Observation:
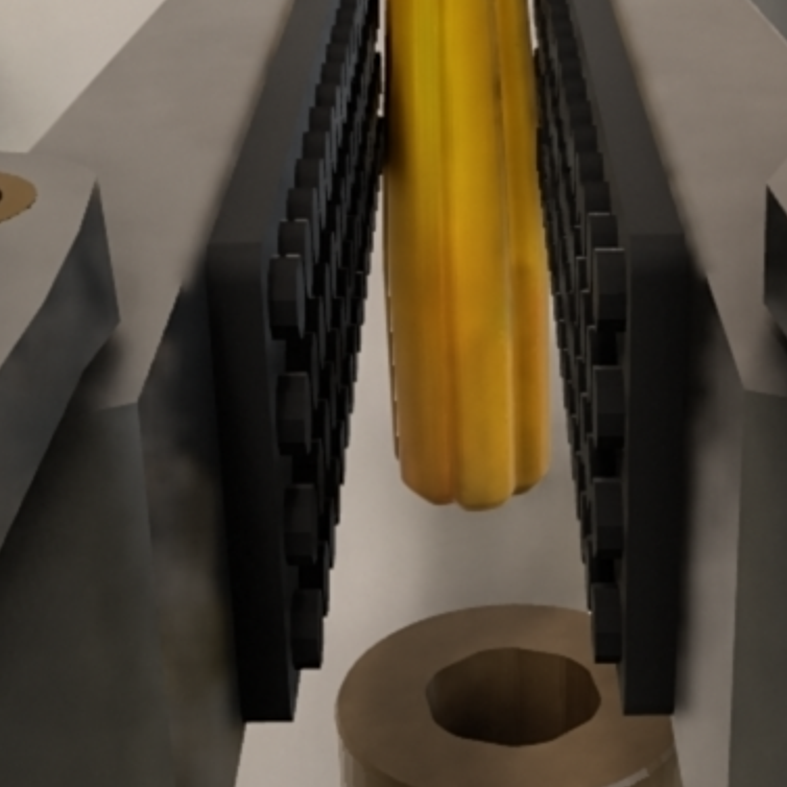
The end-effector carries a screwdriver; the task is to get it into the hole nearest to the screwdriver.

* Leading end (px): (472, 477)
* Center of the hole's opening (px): (512, 694)
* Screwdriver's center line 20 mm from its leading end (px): (464, 265)
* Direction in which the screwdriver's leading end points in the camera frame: [0.03, 0.85, 0.53]
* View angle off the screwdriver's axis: 53°
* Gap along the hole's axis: 21.1 mm
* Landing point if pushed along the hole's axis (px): (480, 697)
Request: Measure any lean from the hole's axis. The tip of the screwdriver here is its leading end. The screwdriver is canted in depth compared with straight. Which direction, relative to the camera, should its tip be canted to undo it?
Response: Toward the camera
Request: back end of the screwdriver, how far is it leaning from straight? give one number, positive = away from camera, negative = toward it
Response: -10°
